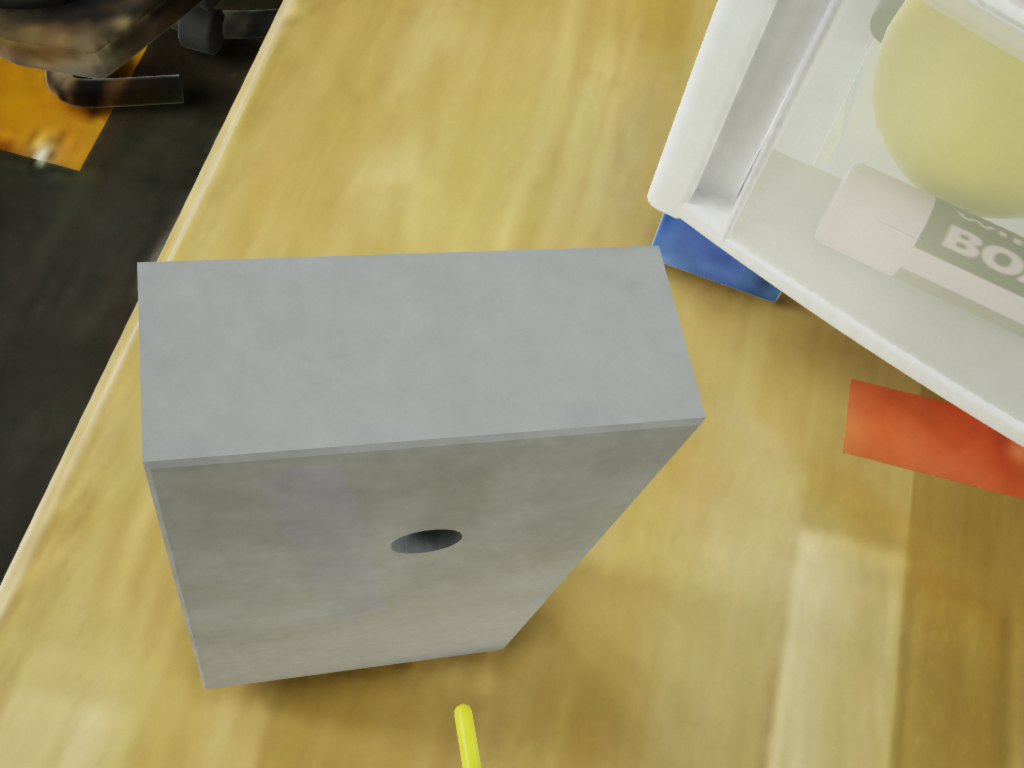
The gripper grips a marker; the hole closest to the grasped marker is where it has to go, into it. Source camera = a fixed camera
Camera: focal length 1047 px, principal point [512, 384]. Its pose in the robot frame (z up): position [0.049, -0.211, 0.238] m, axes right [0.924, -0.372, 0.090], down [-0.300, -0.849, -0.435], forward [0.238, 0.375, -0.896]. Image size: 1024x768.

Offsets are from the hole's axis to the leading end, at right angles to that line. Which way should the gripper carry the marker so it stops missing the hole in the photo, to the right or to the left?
It should carry it to the left.
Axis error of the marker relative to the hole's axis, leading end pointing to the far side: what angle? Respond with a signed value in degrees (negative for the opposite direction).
-1
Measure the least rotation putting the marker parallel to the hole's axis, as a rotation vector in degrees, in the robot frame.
[-1, 0, -1]
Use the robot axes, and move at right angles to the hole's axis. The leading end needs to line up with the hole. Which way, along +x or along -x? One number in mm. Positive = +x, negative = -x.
-1.8
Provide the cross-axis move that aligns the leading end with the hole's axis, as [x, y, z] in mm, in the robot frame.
[-1.8, 0.4, 4.0]
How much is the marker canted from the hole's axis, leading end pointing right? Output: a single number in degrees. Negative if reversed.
-1
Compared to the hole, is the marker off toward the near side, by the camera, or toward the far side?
Toward the far side, 4.2 mm.
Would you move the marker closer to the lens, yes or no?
Yes
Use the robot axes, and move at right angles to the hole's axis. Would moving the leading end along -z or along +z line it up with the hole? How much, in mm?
+z, 4.0 mm
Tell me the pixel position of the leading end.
[461, 704]
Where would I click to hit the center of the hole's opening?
[426, 541]
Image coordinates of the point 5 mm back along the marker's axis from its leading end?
[467, 740]
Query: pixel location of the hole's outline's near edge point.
[424, 530]
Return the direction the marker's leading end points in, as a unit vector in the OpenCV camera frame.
[-0.19, -0.90, 0.40]
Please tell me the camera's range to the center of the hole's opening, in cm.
15.5 cm
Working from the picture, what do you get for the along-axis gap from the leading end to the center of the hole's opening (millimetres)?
22.8 mm
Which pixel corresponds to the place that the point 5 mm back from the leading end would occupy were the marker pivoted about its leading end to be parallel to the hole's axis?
[467, 741]
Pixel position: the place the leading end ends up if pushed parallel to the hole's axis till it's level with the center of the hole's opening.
[438, 548]
